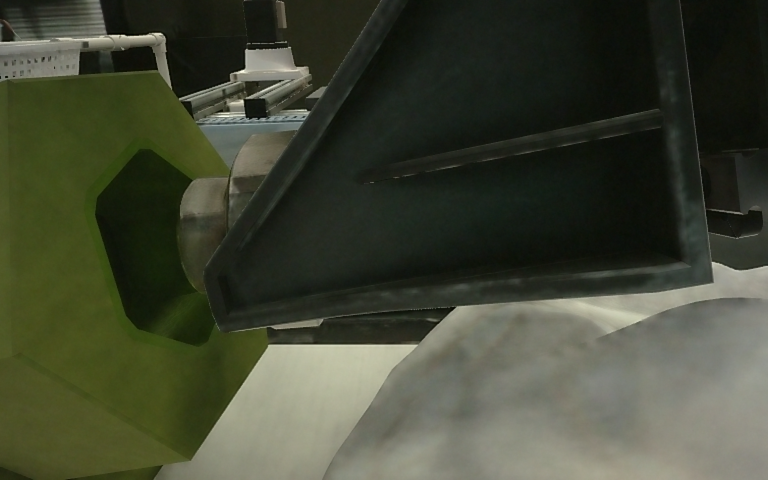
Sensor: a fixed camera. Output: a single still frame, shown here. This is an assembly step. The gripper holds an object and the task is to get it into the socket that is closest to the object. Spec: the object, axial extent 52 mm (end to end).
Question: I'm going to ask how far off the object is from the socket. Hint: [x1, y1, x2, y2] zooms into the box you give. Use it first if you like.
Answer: [0, 70, 410, 480]
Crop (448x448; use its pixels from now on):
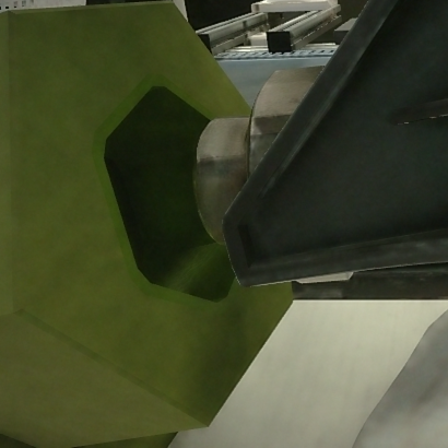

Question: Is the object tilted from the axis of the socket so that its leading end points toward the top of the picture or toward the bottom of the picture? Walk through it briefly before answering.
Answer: Leading end at x=219, y=184
10 mm back along its center line: x=266, y=180
If it were straight, that would be at x=262, y=173
The difference has a component of 7.5 px toward the bottom of the picture
At about 4.88 px/mm, that's 7.5 / 4.88 = 1.5 mm
Its tail end leans asin(1.5 / 10) = 9° that way, so its leading end points toward the top of the picture
Answer: up

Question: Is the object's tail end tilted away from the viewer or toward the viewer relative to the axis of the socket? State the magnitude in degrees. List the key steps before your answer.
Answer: If it were straight, the object would be seen about 58° from end-on
It's seen about 67° from end-on
Its tail end leans 67 - 58 = 9° away from the viewer, so its leading end points toward the viewer
Answer: 9 degrees away

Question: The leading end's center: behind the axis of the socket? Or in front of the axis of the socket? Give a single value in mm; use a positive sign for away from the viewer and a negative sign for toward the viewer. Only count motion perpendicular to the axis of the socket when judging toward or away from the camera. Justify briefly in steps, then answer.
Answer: Leading end at x=219, y=184, socket at x=191, y=194
Gap along the axis ≈ 4.6 mm
Pushed straight in, it lands at x=200, y=189
Its miss has a component of 10.9 px away from the viewer
Scale that way ≈ 2.86 px/mm
Offset = 10.9 / 2.86 = 3.8 mm
Answer: 3.8
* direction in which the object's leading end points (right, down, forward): [-0.99, 0.09, 0.08]
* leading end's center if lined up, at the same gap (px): x=210, y=189
